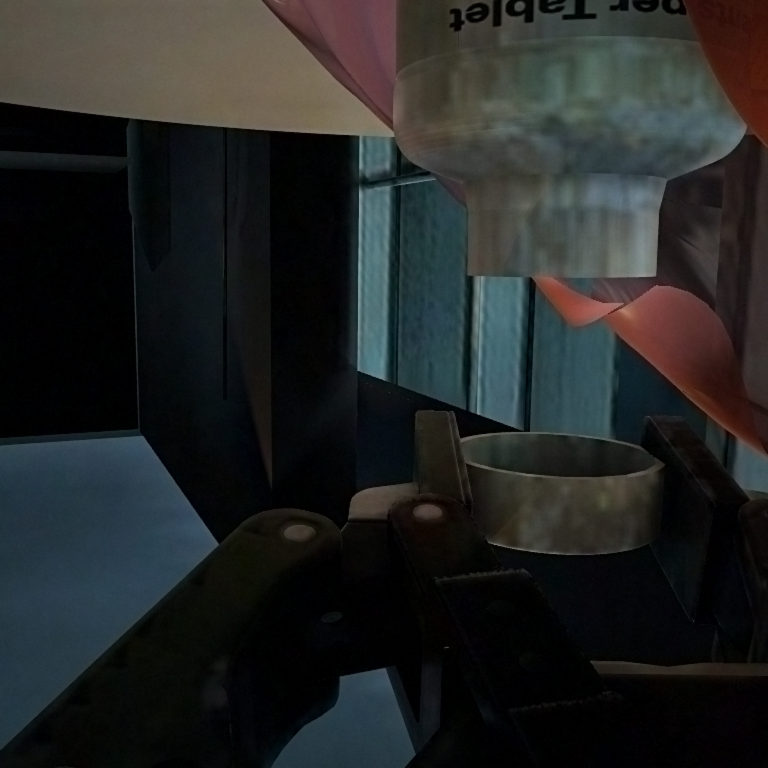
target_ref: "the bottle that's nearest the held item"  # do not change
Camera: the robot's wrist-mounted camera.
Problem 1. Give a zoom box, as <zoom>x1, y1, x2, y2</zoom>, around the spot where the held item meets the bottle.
<zoom>418, 180, 768, 530</zoom>
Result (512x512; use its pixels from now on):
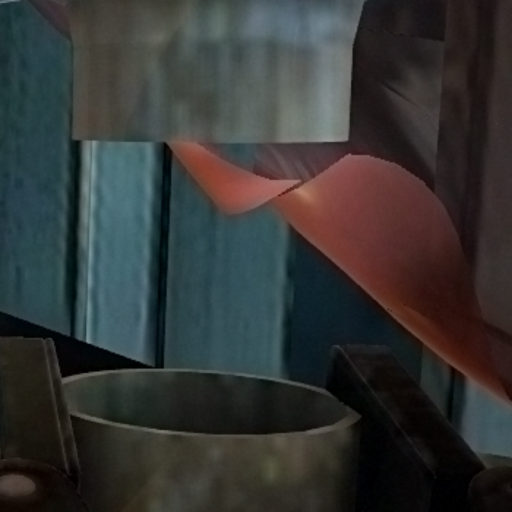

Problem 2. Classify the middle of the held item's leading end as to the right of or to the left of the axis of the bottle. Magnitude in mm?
0.2 mm left

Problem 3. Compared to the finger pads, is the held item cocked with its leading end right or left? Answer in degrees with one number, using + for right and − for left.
0.0

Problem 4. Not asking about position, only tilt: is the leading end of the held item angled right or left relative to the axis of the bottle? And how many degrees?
1.1 deg right

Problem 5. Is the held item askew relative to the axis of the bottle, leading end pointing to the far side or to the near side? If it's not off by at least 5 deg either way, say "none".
none

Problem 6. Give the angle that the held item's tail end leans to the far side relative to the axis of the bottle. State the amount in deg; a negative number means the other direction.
-0.5
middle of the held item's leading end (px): (198, 399)
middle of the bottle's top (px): (207, 139)
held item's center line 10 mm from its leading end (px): (194, 476)
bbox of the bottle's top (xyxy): [73, 136, 347, 142]
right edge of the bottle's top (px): (349, 140)
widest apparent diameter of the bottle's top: 274 px
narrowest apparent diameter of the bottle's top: 7 px
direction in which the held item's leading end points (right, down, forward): [0.02, -0.99, -0.14]

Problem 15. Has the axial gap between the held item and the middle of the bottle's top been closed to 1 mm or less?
no
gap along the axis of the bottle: 32.5 mm
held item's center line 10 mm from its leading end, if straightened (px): (196, 476)
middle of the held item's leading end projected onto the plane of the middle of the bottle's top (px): (206, 137)
